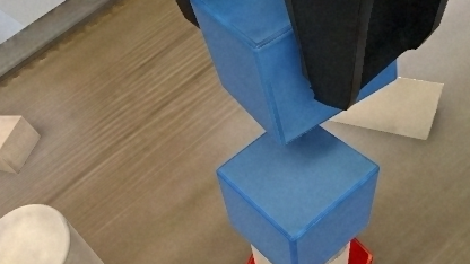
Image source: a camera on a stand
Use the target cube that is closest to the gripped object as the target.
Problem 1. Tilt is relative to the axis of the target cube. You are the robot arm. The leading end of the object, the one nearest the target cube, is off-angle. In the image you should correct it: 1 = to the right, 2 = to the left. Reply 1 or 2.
2

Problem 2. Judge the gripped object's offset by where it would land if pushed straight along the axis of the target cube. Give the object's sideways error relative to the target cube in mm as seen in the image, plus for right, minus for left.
+2.7 mm

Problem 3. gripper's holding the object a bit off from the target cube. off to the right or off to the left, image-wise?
to the right

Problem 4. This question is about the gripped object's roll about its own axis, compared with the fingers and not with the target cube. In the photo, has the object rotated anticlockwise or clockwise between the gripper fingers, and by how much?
It has rotated 11° clockwise between the fingers.

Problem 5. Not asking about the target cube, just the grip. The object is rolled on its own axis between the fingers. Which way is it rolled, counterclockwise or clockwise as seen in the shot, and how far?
Clockwise, 11°

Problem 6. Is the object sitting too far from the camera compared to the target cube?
Yes

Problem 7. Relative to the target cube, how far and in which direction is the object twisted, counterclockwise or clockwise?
It's twisted 11° clockwise.

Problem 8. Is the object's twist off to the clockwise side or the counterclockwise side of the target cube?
clockwise

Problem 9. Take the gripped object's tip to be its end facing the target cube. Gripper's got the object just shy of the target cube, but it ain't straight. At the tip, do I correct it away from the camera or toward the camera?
Away

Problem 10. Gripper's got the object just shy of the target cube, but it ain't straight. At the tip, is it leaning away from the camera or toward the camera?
Toward
